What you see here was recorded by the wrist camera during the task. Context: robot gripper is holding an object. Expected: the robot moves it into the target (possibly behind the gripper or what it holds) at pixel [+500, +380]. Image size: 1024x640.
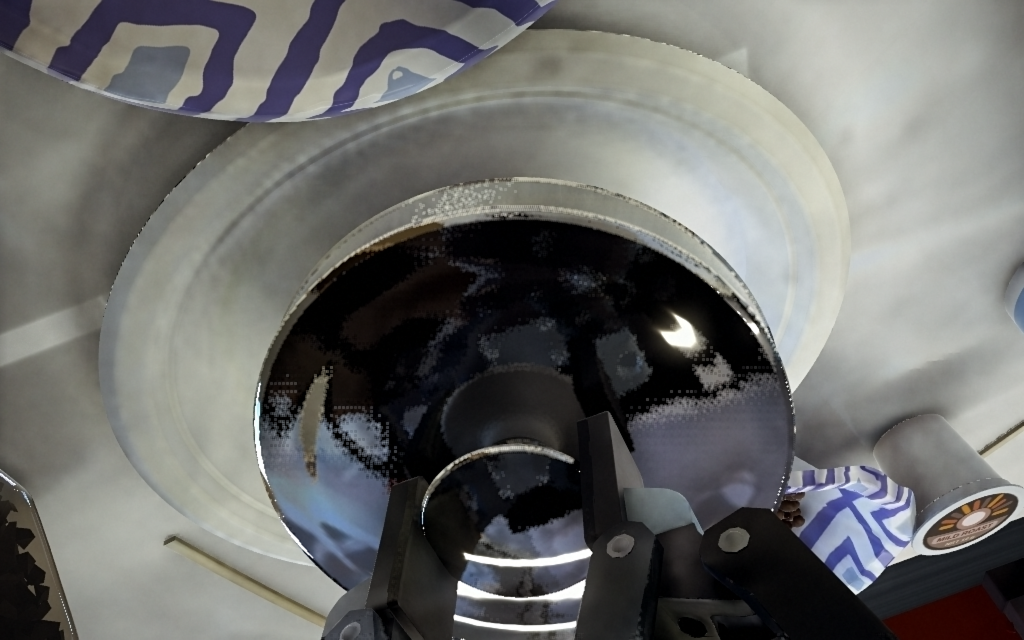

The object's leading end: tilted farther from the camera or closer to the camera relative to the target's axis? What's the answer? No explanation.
farther
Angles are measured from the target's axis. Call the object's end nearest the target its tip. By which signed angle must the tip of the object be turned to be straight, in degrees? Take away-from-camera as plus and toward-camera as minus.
-20°
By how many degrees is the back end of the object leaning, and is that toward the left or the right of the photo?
12°, toward the left.
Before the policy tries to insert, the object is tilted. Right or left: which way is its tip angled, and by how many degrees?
Right, 12 degrees
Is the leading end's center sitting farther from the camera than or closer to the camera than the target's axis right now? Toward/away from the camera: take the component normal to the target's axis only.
closer
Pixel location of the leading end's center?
(523, 420)
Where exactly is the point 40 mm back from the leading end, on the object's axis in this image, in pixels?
(517, 528)
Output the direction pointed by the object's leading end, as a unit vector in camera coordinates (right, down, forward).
[0.04, -0.47, 0.88]
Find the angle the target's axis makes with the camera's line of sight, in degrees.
50°
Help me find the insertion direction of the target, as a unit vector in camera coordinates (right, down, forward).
[-0.24, -0.68, 0.69]
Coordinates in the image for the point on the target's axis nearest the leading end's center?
(531, 480)
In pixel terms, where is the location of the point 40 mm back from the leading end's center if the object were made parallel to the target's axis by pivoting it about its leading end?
(567, 557)
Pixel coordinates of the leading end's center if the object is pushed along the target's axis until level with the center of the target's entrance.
(490, 319)
